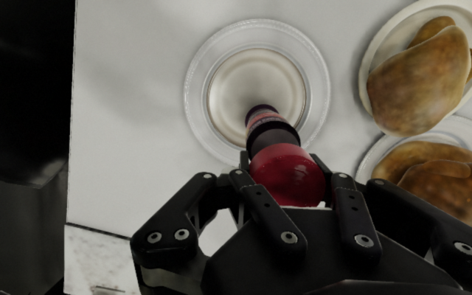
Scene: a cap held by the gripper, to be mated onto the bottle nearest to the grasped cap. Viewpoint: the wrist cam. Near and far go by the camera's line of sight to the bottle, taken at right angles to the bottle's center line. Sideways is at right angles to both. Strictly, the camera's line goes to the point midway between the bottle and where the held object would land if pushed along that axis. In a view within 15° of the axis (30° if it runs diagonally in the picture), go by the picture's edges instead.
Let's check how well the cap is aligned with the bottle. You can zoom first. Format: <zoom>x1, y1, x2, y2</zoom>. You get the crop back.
<zoom>230, 100, 340, 210</zoom>
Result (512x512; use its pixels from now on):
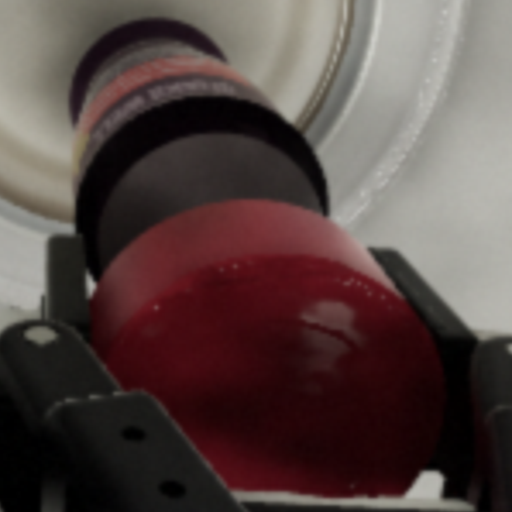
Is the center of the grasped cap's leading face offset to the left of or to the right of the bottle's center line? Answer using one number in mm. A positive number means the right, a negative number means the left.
-2.5
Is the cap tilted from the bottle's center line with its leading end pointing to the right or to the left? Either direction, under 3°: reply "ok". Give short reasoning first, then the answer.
Leading end at x=236, y=345
20 mm back along its center line: x=263, y=415
If it were straight, that would be at x=263, y=416
The difference has a component of 0.2 px to the right
At about 7.31 px/mm, that's 0.2 / 7.31 = 0.0 mm
Its rear end leans asin(0.0 / 20) = 0° that way
Final answer: ok
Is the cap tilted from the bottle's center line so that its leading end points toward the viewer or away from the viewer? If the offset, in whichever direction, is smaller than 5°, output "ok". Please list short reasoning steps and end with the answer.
If it were straight, the cap would be seen about 31° from end-on
It's seen about 31° from end-on
Its rear end leans 31 - 31 = 0°
Final answer: ok
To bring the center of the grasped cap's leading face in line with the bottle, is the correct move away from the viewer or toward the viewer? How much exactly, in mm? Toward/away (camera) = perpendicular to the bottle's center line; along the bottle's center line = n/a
4.4 mm toward
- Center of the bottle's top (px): x=210, y=241
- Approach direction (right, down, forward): [0.02, -0.37, 0.93]
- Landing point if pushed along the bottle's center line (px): x=205, y=265
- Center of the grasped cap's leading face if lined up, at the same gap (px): x=241, y=317
